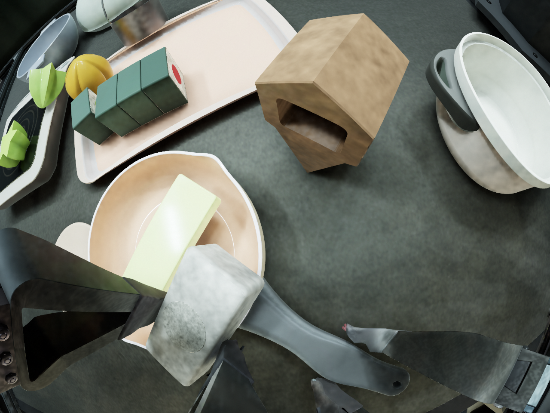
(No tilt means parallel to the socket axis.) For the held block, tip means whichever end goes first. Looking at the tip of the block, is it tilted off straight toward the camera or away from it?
Toward
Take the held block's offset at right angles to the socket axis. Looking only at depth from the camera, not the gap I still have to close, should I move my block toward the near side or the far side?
Toward the near side.
